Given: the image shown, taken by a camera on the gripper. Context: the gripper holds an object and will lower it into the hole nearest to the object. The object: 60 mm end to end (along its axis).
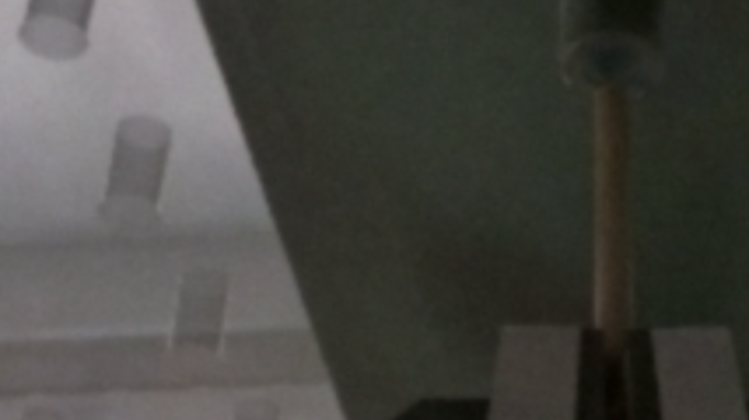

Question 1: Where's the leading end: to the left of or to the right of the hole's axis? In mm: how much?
0.1 mm right

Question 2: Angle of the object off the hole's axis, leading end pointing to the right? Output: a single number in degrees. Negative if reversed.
-1

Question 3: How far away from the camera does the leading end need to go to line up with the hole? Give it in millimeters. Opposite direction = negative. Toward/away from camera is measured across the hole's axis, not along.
0.2

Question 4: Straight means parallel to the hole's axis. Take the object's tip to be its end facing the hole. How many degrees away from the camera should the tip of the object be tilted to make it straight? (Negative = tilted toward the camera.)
-13°
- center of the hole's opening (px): (611, 69)
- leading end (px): (612, 94)
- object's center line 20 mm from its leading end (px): (613, 271)
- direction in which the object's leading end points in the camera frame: [-0.02, -0.60, 0.80]
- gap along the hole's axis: 2.6 mm
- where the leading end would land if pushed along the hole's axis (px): (612, 68)
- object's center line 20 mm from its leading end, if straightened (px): (605, 315)
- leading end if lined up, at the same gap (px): (610, 96)
